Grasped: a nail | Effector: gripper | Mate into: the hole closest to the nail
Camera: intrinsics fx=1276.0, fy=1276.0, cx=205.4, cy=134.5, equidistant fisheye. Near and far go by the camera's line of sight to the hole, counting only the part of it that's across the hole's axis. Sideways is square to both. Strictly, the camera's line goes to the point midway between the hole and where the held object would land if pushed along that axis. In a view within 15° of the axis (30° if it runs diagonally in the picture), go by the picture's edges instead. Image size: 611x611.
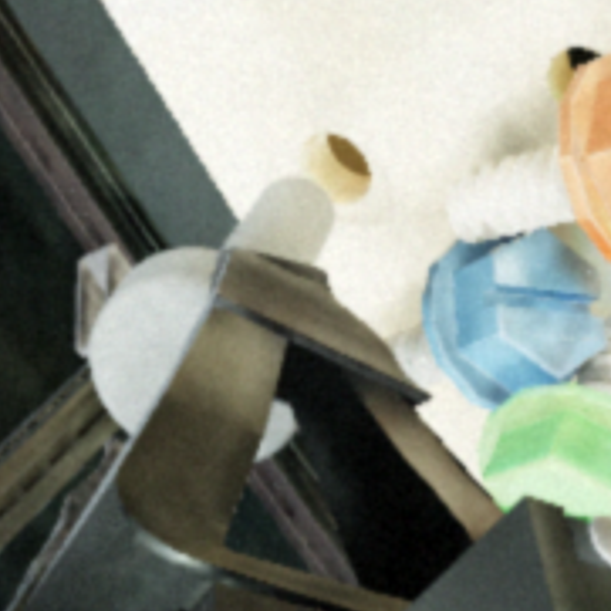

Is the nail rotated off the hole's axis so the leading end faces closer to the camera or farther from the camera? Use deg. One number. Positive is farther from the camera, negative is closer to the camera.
13
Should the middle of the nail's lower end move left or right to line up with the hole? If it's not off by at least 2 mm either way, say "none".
none
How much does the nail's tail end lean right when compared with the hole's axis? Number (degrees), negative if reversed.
6
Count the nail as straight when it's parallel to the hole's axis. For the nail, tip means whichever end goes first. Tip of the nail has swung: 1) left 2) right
1
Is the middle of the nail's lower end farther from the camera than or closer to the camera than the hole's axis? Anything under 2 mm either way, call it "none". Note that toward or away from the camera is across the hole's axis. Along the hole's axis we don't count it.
Closer
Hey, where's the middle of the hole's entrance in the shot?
(334, 169)
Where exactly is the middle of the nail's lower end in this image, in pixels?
(297, 211)
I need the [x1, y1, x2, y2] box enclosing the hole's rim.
[299, 133, 370, 204]
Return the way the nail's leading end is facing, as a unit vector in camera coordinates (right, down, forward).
[0.33, -0.38, 0.86]
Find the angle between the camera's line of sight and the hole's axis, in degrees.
40°
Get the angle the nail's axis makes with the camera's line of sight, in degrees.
31°
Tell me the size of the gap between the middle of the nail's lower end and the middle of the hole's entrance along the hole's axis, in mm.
20 mm
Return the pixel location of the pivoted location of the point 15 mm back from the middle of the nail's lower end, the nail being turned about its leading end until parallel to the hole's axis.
(254, 254)
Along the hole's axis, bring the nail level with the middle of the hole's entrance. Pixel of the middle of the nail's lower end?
(348, 159)
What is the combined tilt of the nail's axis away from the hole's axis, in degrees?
14°
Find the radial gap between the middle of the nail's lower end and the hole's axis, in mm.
4 mm
